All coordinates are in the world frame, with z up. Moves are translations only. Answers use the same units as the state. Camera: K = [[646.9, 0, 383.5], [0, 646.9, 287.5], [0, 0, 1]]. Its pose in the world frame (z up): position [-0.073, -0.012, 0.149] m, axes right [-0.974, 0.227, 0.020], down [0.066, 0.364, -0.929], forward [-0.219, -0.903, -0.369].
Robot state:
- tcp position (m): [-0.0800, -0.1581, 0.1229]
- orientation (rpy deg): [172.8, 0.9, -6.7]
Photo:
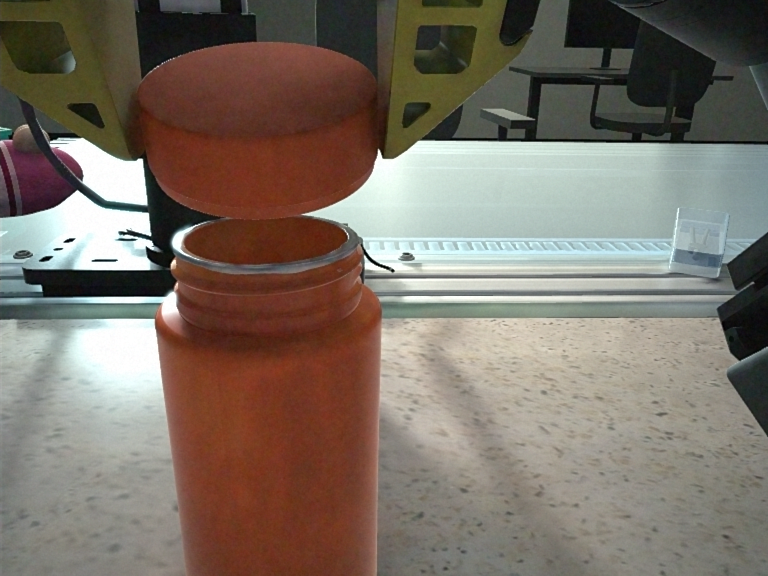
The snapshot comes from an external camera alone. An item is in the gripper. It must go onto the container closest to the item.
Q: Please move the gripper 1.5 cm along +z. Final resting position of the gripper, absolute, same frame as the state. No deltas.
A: [-0.0800, -0.1581, 0.1379]

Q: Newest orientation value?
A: [172.8, 0.9, -6.7]

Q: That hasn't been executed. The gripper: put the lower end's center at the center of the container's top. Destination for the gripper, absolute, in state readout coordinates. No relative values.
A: [-0.0788, -0.1481, 0.1073]
